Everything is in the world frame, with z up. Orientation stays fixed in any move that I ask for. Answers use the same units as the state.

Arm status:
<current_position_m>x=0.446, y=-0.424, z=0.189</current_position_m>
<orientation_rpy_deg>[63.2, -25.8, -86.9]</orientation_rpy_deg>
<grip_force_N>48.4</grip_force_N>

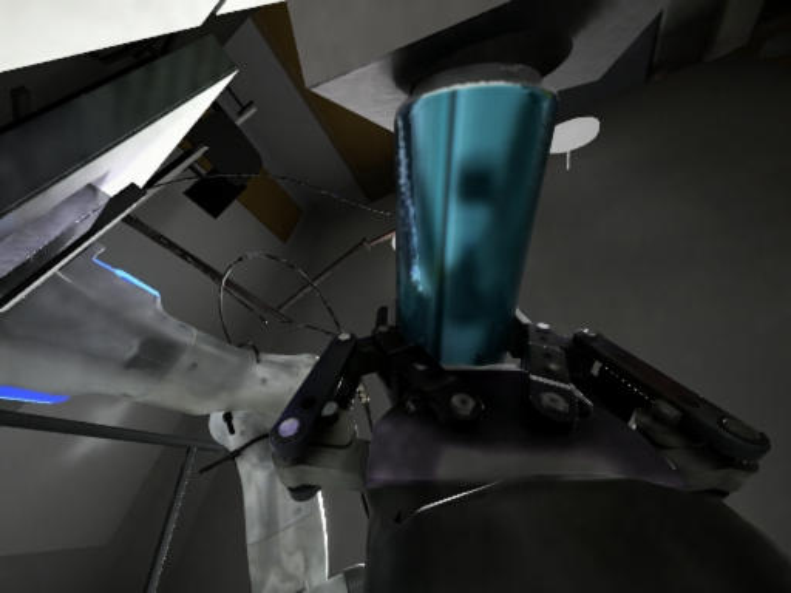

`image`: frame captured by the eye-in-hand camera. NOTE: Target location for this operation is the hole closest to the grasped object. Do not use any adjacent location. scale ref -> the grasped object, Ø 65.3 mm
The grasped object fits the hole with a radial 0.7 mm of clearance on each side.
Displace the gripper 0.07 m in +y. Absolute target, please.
x=0.446, y=-0.354, z=0.189
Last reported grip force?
48.4 N
